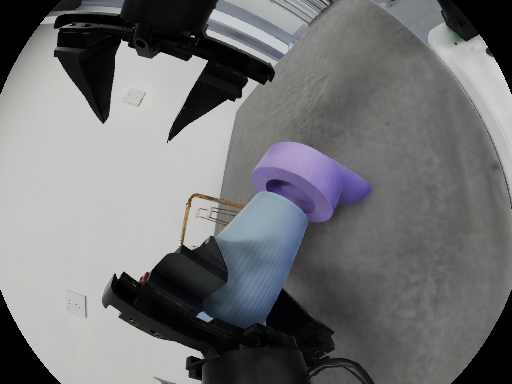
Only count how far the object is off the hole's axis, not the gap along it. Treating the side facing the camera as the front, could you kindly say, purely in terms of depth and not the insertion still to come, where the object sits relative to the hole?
In front of it

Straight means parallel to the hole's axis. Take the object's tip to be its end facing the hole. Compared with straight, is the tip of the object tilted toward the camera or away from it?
The tip is tilted 2° away from the camera.

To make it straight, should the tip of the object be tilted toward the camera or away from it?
The tip should be tilted 2° toward the camera.

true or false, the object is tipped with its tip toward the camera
false
